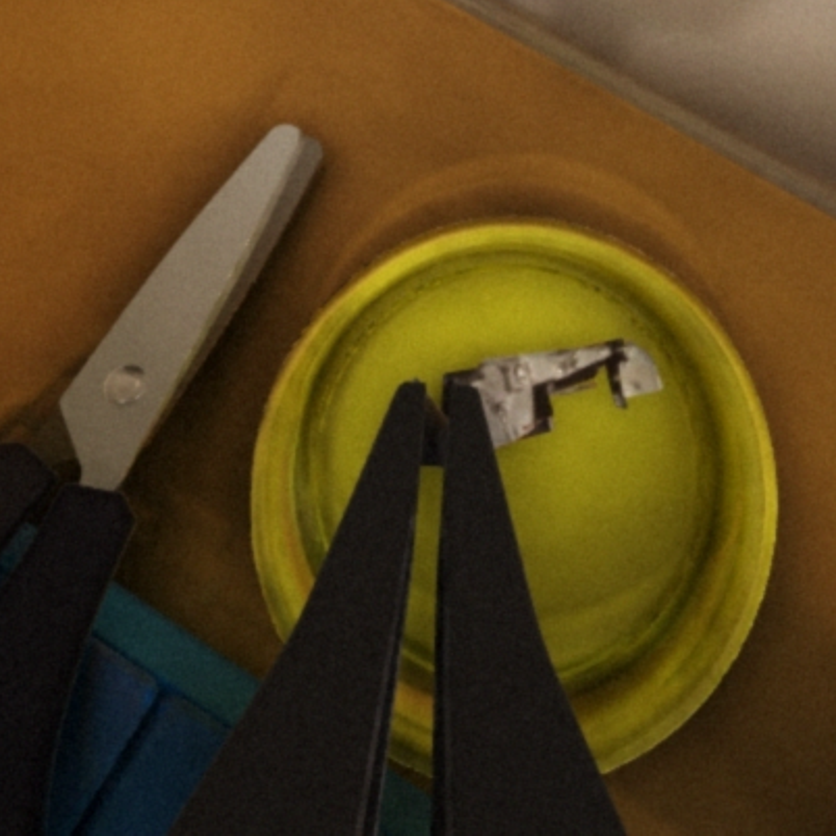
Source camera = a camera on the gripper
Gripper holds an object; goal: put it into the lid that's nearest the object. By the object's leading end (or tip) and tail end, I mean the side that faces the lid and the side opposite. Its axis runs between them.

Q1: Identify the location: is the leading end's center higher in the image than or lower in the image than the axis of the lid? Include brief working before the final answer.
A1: Leading end at (424, 411), lid at (520, 475)
Gap along the axis ≈ 1.0 mm
Pushed straight in, it lands at (424, 411)
Its miss has a component of 64.8 px toward the top of the picture
Scale that way ≈ 7.63 px/mm
Offset = 64.8 / 7.63 = 8.5 mm
=> higher
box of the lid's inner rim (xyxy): [264, 230, 763, 772]
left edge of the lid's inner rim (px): (264, 477)
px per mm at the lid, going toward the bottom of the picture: 7.8
